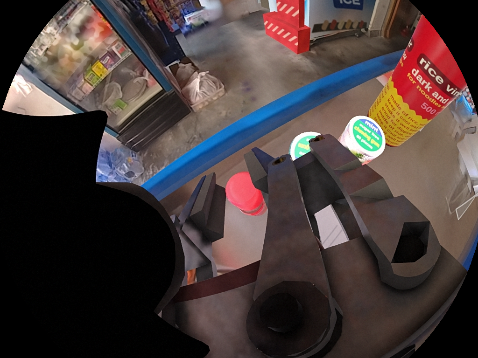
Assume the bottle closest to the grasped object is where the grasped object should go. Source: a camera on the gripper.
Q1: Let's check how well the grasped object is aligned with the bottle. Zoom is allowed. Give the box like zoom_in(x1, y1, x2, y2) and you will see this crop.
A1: zoom_in(190, 160, 290, 260)
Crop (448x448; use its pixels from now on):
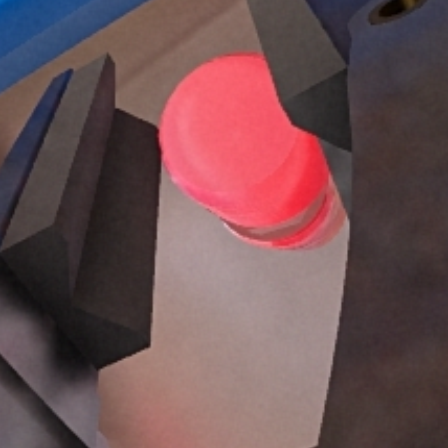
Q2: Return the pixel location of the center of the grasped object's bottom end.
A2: [261, 154]
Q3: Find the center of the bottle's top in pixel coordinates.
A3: [252, 171]
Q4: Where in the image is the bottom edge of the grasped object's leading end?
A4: [258, 227]
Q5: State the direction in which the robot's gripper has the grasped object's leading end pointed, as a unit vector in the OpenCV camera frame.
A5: [0.33, 0.37, 0.87]
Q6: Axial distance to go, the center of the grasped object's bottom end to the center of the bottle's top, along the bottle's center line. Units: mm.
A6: Can't tell exactly when looking along the axis: about 0 to 10 mm. A look from the side would help.
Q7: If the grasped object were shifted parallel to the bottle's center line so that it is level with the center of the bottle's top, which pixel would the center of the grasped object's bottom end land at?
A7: [263, 157]
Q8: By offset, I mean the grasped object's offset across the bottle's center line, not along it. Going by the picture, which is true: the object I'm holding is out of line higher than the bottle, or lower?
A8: higher
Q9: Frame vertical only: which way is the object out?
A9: Toward the top
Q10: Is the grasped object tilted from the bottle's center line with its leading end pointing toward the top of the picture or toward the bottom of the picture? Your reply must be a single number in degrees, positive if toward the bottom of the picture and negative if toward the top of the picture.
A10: 9
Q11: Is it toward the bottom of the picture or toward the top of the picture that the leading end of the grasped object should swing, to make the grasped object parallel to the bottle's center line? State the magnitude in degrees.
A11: 9° up
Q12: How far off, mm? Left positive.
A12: -2.3 mm
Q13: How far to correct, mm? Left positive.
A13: 2.3 mm
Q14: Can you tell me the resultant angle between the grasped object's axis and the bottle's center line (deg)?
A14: 12
